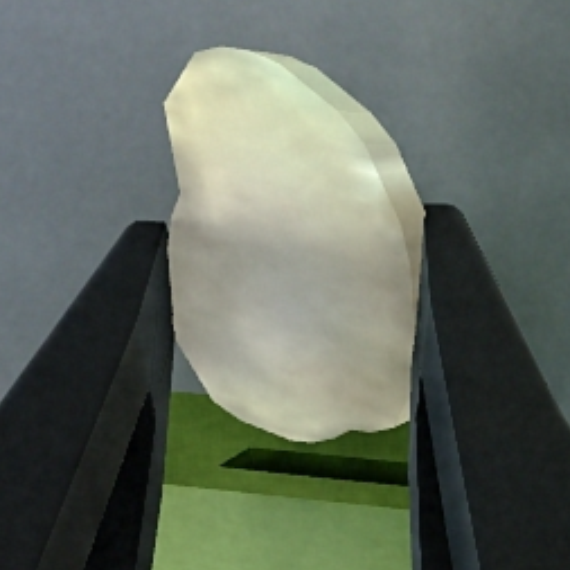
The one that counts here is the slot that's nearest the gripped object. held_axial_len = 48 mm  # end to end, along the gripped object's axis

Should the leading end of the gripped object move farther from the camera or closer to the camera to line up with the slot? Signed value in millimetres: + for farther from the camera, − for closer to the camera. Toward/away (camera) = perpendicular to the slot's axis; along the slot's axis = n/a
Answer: 3
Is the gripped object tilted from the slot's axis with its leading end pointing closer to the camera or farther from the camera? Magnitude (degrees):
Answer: 1° farther
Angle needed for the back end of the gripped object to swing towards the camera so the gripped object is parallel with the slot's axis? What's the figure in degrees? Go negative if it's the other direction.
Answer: -1
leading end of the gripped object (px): (319, 437)
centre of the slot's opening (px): (339, 467)
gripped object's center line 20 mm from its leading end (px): (297, 299)
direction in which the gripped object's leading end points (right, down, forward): [0.07, 0.72, 0.69]
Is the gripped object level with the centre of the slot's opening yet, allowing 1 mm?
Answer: no
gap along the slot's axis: 9 mm
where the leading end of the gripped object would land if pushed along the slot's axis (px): (327, 491)
